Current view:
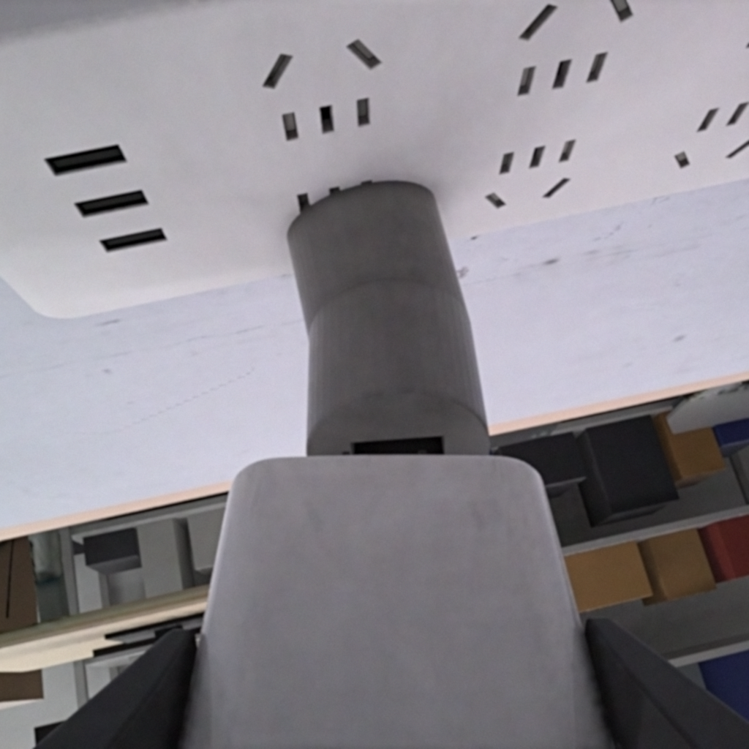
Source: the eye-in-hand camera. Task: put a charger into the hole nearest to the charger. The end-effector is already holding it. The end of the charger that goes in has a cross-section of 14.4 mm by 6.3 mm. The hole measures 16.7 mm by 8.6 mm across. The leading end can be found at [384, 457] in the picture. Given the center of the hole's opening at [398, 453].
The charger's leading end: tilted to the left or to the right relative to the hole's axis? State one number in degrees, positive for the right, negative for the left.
0.7

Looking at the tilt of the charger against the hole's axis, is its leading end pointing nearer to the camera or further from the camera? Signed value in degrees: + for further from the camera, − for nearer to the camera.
13.4

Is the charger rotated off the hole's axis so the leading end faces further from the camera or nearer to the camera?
Further

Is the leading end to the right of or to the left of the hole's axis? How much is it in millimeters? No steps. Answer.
2.6 mm left

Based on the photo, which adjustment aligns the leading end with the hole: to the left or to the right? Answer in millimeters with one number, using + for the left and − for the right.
-2.6

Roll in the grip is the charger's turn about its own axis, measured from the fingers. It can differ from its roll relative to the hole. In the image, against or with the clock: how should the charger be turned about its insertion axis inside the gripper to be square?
against the clock

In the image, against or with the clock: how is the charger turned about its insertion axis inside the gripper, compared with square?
with the clock

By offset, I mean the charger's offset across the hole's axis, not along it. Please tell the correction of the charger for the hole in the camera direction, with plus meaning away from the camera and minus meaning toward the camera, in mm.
+3.3 mm

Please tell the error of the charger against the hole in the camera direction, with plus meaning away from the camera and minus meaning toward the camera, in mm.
-3.3 mm

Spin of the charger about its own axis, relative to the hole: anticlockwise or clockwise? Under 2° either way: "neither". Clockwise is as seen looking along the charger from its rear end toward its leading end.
Clockwise
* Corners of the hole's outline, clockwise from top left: [349, 442], [444, 435], [445, 465], [354, 471]
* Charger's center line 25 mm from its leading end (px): [387, 563]
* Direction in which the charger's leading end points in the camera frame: [-0.01, -0.55, 0.84]
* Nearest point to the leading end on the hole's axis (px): [399, 468]
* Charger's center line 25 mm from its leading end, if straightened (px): [390, 586]
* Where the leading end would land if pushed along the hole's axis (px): [383, 443]
